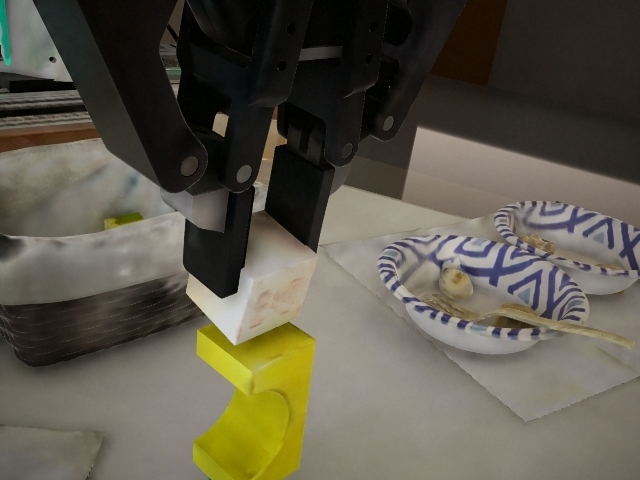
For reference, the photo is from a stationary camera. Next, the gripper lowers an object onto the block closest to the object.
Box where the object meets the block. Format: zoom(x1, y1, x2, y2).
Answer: zoom(120, 160, 400, 440)
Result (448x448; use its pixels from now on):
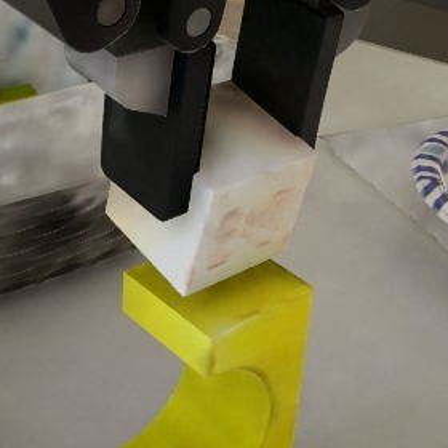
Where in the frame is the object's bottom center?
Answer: (195, 233)
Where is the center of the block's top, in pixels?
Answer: (219, 279)
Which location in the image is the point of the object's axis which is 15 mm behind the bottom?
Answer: (209, 180)
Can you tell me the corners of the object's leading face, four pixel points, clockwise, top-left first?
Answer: (103, 213), (205, 176), (285, 253), (183, 299)
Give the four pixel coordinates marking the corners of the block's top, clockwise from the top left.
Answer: (121, 270), (226, 228), (315, 287), (210, 339)
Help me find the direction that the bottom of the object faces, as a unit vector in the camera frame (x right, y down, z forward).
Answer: [-0.27, 0.79, 0.56]
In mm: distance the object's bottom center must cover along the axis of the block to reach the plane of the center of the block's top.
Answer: 7.7 mm
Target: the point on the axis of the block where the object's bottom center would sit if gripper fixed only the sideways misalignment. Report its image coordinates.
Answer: (221, 248)
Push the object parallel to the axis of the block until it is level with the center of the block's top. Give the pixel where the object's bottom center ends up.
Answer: (193, 263)
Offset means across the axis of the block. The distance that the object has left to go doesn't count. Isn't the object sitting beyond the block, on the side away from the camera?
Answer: Yes
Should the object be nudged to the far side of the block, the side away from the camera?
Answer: No
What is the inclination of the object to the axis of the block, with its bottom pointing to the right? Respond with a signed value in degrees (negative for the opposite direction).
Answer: -8.7
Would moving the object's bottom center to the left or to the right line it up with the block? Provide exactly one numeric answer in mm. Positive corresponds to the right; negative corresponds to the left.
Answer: 5.8
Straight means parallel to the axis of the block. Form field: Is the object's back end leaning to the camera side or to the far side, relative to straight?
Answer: The back end leans 10.0° to the camera side.
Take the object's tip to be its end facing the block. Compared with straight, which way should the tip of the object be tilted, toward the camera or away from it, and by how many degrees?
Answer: Toward the camera, 10.0°
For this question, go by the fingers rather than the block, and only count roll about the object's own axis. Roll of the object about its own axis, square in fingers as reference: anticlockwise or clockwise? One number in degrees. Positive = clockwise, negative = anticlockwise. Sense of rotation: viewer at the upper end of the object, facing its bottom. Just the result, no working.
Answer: 0.6
